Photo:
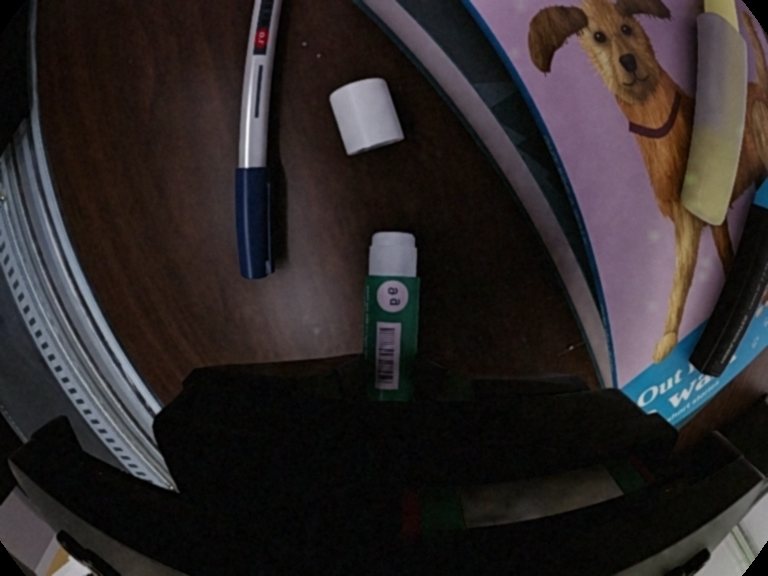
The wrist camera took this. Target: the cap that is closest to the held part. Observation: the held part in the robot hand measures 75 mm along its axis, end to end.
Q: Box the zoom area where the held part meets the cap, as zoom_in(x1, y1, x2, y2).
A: zoom_in(230, 20, 610, 400)
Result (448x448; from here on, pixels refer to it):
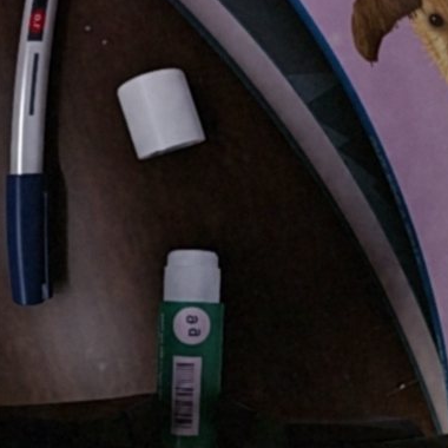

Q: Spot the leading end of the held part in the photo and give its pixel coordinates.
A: (193, 253)

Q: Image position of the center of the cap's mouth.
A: (172, 149)

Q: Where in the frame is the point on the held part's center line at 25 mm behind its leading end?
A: (190, 337)

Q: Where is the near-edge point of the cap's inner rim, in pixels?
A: (172, 147)

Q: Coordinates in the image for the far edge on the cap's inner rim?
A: (172, 150)

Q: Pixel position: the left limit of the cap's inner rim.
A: (143, 158)

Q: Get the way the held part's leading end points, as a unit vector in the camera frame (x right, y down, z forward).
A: [0.04, -1.00, -0.03]

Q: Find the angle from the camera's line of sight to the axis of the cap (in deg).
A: 87 deg

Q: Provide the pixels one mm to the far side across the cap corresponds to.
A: 0.2

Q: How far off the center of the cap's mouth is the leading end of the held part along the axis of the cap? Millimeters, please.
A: 31 mm

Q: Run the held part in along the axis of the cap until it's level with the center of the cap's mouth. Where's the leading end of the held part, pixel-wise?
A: (161, 152)

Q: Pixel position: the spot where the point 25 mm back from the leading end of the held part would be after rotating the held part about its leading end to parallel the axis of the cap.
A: (215, 326)

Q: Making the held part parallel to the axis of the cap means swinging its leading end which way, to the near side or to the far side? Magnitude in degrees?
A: Near side, 22 deg

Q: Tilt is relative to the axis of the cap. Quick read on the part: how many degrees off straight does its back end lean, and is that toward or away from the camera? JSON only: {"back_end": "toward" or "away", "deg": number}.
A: {"back_end": "toward", "deg": 22}

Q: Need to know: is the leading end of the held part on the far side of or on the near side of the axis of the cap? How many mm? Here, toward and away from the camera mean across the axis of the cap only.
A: Can't tell exactly from this view: somewhere between 3 mm to the near side and 21 mm to the far side. A closer look or another angle would help.

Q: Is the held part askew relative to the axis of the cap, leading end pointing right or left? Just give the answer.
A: Right

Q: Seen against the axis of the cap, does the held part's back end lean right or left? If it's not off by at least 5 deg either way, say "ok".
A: Left

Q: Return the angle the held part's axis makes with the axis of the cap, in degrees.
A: 28 deg
